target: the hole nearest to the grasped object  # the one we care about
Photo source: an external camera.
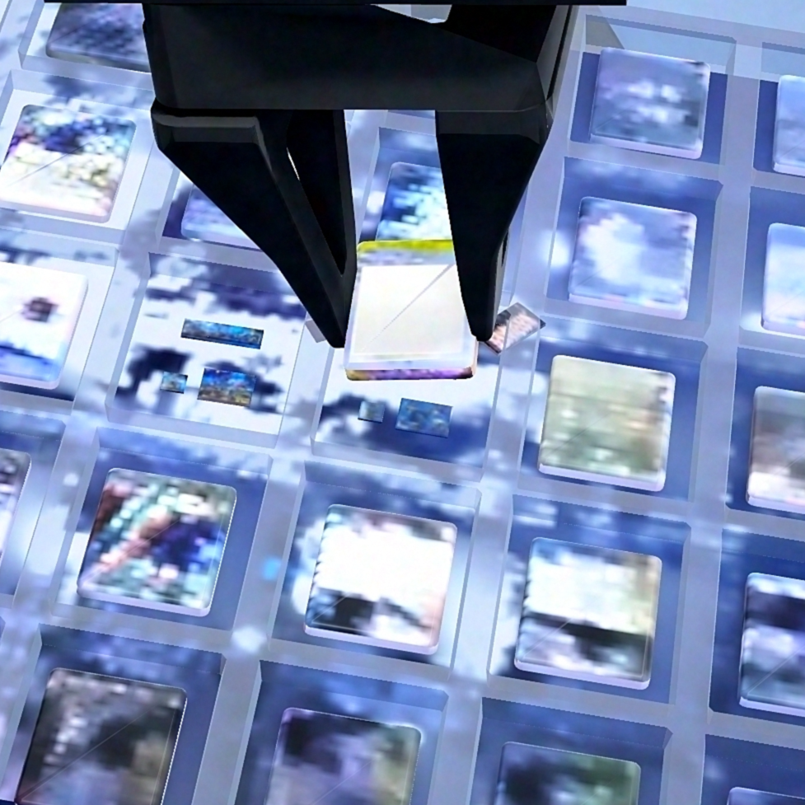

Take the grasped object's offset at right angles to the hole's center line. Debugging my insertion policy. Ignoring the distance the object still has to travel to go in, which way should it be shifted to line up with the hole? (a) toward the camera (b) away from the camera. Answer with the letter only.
b
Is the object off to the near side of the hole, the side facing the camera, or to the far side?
near
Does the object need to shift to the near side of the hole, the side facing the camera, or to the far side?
far
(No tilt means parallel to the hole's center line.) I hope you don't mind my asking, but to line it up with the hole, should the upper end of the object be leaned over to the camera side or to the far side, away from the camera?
Far side
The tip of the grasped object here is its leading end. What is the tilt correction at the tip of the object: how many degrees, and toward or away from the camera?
9° toward the camera
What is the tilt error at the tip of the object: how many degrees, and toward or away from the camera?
9° away from the camera
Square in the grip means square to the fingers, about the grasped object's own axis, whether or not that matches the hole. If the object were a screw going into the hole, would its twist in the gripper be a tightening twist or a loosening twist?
It would be a loosening twist of 3 degrees.
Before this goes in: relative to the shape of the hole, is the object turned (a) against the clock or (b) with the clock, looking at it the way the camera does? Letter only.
a
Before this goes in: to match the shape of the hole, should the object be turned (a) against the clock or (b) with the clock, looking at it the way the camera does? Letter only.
b
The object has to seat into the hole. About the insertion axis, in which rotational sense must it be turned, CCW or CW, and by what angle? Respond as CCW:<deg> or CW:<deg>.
CW:3
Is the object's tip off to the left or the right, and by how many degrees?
The right, 13°
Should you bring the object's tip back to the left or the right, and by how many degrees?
The left, 13°
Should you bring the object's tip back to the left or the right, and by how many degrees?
The left, 13°
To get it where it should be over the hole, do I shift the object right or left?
right
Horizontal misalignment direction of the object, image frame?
left
